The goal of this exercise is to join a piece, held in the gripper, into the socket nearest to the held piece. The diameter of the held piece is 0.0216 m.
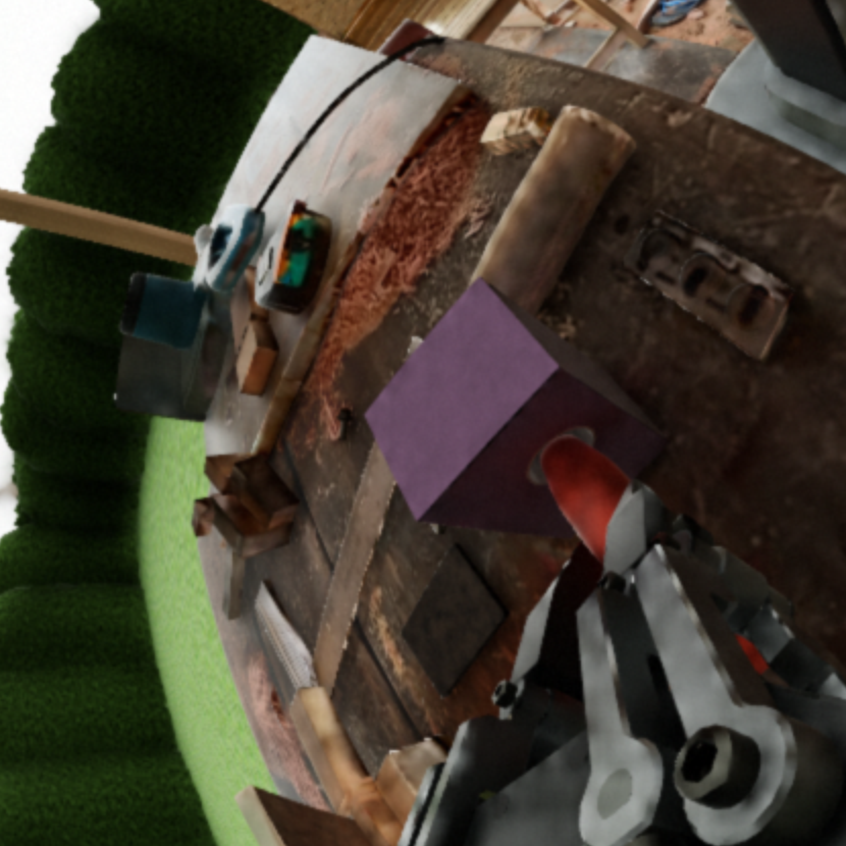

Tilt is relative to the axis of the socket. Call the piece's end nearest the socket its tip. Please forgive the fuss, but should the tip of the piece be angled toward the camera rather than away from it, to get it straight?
Yes
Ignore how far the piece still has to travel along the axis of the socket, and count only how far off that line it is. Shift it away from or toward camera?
Away
